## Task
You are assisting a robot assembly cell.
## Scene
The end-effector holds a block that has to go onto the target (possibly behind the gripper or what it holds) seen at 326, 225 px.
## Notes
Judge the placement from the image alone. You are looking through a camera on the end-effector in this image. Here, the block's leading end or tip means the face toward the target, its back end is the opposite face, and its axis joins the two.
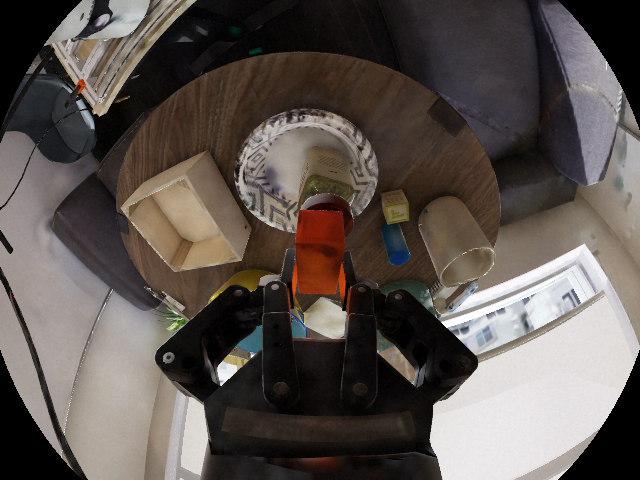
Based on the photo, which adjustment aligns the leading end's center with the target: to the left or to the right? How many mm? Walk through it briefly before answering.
Leading end at x=319, y=239, target at x=326, y=225
Gap along the axis ≈ 16.9 mm
Pushed straight on, it lands at x=319, y=225
Its miss has a component of 6.9 px to the left
Scale that way ≈ 1.27 px/mm
Offset = 6.9 / 1.27 = 5.4 mm
=> 5.4 mm right
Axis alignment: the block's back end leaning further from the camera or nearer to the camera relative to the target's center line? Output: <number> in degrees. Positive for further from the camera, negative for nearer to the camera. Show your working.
Leading end at x=319, y=239
20 mm back along its center line: x=318, y=262
If it were straight, that would be at x=318, y=260
The difference has a component of 1.6 px further from the camera
At about 0.96 px/mm, that's 1.6 / 0.96 = 1.7 mm
Its back end leans asin(1.7 / 20) = 5° that way, so its leading end points nearer to the camera
=> +5
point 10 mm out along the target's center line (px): x=326, y=233
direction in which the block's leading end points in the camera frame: [0.01, -0.75, 0.66]
